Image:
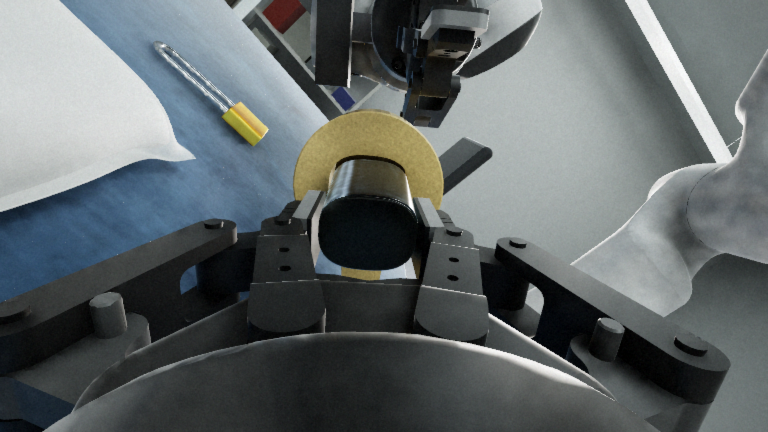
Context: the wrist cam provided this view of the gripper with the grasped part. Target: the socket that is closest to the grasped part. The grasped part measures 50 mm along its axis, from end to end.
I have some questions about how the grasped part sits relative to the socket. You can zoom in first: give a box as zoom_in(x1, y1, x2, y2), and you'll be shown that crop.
zoom_in(270, 90, 440, 260)
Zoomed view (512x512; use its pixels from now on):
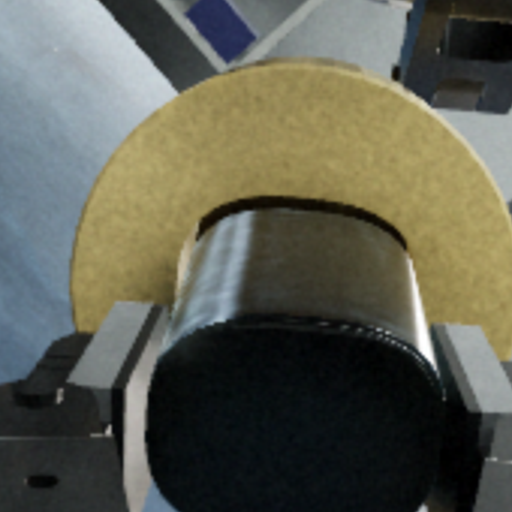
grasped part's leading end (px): [299, 304]
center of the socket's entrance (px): [296, 299]
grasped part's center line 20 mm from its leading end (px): [298, 349]
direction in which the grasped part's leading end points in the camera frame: [-0.03, -0.40, 0.92]
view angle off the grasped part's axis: 20 degrees
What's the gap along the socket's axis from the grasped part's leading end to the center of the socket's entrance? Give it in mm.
Can't tell exactly when looking along the axis: probably 0 to 5 mm. A side view would help.
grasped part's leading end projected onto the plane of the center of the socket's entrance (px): [299, 301]
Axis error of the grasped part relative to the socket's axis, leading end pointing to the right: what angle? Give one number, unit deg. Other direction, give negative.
-1
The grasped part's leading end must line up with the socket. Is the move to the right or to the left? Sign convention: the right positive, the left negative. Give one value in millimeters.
-0.5
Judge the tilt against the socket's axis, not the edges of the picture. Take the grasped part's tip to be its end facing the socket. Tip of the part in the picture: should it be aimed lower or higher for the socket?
lower
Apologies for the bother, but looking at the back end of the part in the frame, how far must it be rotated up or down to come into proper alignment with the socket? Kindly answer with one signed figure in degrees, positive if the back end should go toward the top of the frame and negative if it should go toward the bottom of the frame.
+6°
